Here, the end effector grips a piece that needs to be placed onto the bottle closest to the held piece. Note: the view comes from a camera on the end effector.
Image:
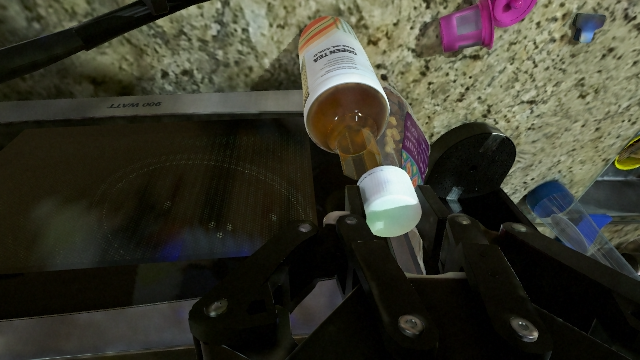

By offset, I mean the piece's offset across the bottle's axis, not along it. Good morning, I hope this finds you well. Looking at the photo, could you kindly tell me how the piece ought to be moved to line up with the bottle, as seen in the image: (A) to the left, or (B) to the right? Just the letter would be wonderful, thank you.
A
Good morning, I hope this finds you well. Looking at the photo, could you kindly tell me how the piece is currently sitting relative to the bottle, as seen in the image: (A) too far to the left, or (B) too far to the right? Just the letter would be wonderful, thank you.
B
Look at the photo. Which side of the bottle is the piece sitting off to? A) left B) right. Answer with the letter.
B
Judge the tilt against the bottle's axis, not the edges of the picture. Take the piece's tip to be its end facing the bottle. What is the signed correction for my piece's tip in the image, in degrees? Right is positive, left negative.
-5°
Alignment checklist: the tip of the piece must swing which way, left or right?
left
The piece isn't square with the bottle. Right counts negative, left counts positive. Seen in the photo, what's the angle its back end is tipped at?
5°
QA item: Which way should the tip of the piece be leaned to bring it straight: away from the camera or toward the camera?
The tip should be leaned 5° toward the camera.
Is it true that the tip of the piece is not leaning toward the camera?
Yes
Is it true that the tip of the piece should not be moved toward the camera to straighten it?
No
